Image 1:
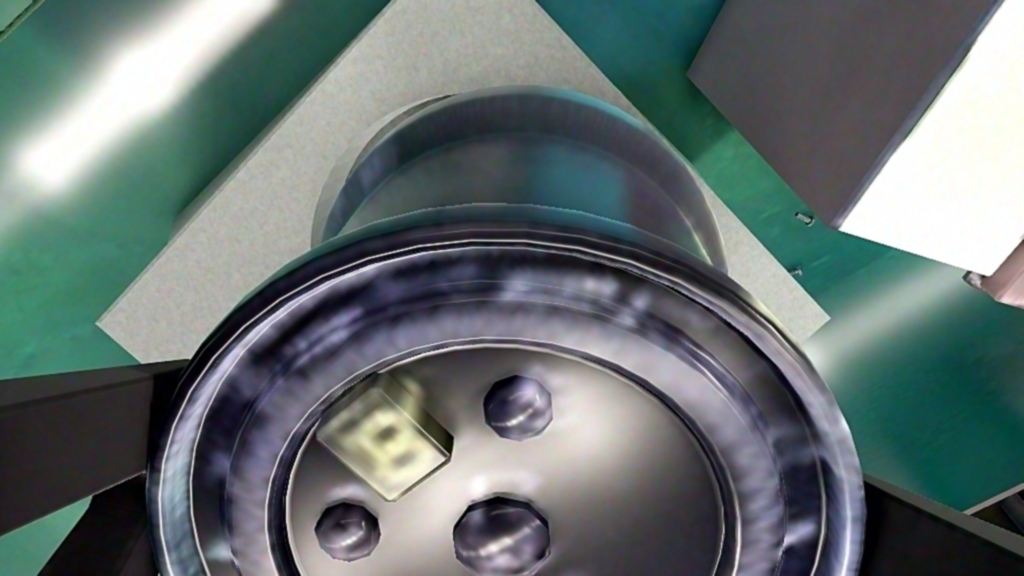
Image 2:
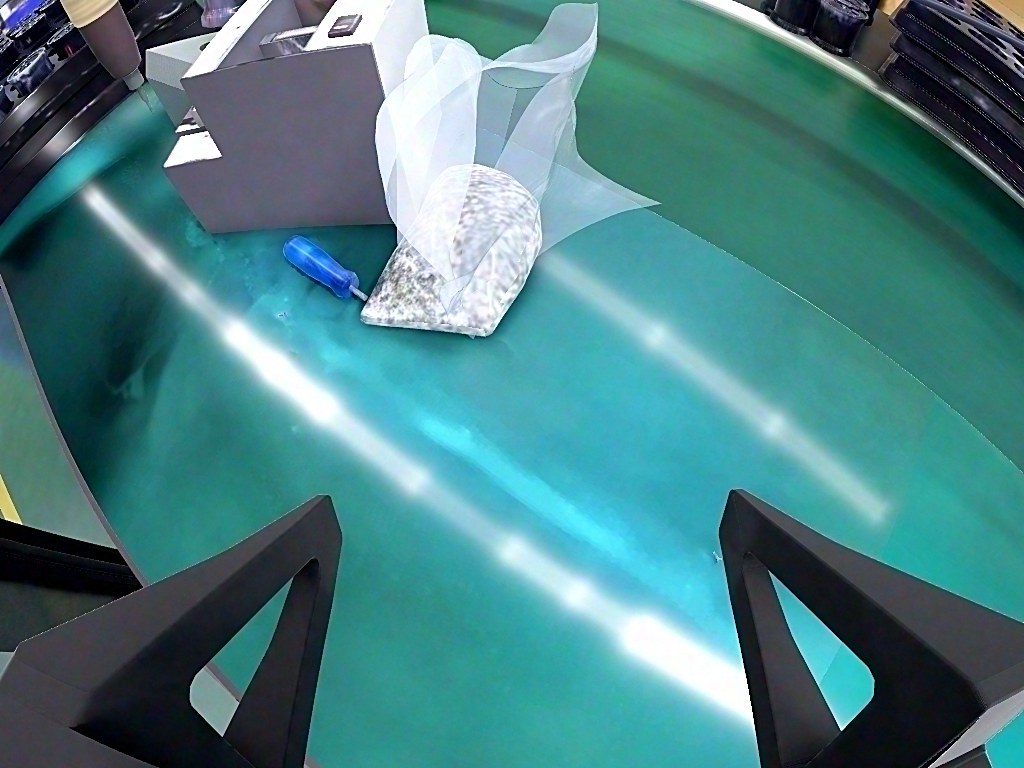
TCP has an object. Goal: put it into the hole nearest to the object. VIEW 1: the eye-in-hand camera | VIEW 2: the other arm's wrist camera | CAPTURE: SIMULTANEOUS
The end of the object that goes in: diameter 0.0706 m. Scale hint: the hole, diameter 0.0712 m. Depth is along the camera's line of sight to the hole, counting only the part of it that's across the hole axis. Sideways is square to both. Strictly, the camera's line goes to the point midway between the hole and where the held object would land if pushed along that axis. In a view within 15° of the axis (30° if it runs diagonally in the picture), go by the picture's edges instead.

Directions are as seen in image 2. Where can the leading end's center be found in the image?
[235, 19]
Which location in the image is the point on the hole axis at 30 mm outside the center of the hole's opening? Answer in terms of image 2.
[233, 20]
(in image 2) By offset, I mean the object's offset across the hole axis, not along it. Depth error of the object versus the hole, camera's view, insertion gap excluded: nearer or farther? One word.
nearer
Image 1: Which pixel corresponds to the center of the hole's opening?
[469, 257]
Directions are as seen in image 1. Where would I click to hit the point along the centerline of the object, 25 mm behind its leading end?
[516, 342]
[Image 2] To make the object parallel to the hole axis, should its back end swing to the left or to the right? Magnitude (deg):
9.5° right
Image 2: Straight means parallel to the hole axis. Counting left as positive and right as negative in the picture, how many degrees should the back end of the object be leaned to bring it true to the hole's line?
-9.5°
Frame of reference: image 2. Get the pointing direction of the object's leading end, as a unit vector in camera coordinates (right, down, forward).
[-0.12, 0.64, 0.76]
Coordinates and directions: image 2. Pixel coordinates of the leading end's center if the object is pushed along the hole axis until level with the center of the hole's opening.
[232, 48]
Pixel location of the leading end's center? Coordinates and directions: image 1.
[521, 279]
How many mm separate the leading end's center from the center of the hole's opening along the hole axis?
33.0 mm
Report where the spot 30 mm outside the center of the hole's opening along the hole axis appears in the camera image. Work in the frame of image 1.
[460, 289]
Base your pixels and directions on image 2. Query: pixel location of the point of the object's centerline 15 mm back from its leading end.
[234, 6]
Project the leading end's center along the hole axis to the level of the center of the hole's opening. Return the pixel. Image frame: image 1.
[520, 245]
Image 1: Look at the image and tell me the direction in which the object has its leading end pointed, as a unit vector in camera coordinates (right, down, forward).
[0.04, -0.40, 0.91]
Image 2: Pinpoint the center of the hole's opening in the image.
[231, 45]
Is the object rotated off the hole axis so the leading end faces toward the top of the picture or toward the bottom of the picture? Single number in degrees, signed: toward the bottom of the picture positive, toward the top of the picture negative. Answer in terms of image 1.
-9.8
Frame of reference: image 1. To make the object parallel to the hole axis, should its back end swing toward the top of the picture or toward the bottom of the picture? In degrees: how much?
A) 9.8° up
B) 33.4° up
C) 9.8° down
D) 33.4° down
A
